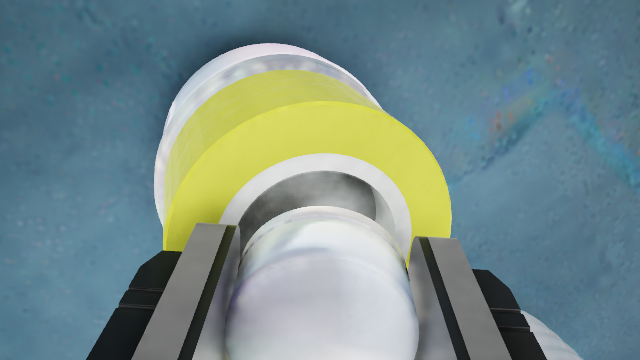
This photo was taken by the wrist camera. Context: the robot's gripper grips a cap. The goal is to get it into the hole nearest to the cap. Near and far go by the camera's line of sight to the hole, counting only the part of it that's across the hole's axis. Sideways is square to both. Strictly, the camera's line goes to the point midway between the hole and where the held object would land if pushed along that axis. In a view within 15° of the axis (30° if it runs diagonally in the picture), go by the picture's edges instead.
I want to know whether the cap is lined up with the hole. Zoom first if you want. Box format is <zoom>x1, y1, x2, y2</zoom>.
<zoom>180, 40, 500, 360</zoom>
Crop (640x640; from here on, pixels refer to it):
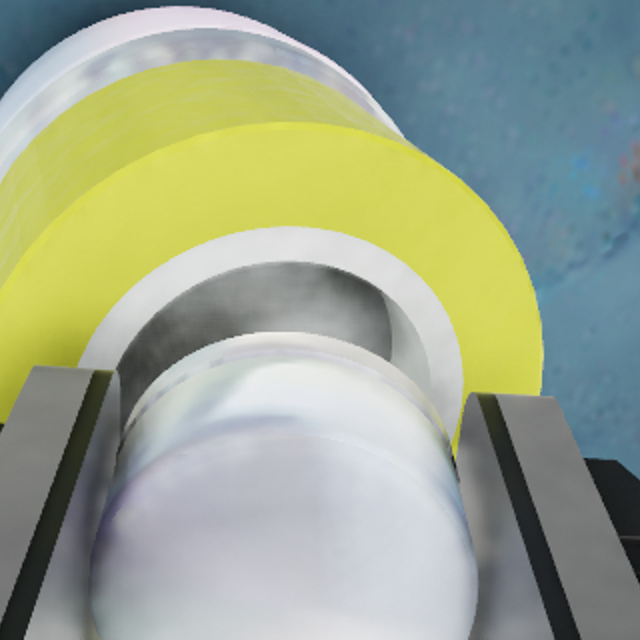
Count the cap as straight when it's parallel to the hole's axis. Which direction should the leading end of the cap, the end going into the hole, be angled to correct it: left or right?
left
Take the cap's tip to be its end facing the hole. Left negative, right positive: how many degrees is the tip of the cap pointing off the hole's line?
13.6°
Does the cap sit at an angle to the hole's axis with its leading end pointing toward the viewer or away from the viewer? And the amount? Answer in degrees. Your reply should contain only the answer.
6.9 degrees away
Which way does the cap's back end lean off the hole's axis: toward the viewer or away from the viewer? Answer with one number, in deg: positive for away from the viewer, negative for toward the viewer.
-6.9
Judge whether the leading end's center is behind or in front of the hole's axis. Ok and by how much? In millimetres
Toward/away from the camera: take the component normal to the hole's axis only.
2.6 mm behind
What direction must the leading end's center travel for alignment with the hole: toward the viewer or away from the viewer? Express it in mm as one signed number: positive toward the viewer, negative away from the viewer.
+2.6
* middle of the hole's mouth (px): (273, 414)
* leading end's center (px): (285, 473)
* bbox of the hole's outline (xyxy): [104, 261, 431, 554]
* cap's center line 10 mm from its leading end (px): (284, 535)
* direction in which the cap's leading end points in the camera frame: [0.02, -0.36, 0.93]
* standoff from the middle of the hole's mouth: 5.8 mm
